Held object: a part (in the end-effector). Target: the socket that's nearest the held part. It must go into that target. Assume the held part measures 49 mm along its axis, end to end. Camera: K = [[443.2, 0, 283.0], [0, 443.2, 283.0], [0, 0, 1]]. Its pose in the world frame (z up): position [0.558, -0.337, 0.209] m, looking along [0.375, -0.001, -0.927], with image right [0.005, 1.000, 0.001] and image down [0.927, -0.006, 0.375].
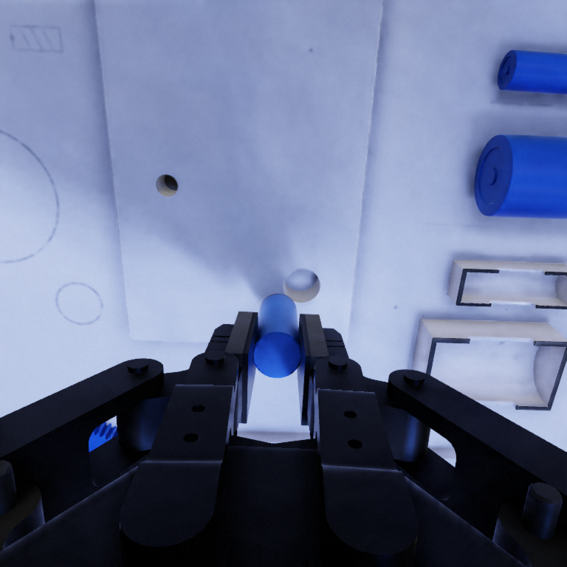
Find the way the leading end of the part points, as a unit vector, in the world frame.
[0.15, 0.00, -0.99]
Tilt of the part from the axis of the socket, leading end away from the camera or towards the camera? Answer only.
away
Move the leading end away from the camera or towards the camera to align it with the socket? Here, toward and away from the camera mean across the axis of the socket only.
towards
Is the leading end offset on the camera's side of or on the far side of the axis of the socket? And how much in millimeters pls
far side, 4.9 mm
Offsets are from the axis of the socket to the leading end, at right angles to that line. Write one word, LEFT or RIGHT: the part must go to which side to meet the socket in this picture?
RIGHT
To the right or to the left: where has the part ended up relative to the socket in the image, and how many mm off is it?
To the left, 10.9 mm
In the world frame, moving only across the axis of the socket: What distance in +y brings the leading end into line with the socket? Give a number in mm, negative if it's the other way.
10.7
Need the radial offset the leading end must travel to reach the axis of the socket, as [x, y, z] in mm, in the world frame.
[-5.3, 10.7, 0.0]
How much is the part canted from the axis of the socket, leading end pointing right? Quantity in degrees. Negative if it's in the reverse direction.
0
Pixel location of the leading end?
(278, 311)
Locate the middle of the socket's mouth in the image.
(301, 285)
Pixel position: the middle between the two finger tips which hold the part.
(277, 346)
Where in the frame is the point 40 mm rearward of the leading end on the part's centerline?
(276, 345)
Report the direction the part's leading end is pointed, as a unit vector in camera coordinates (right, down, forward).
[0.00, -0.24, 0.97]
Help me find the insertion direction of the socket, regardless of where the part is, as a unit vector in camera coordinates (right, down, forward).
[0.00, -0.37, 0.93]
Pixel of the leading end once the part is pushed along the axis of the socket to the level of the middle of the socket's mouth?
(278, 296)
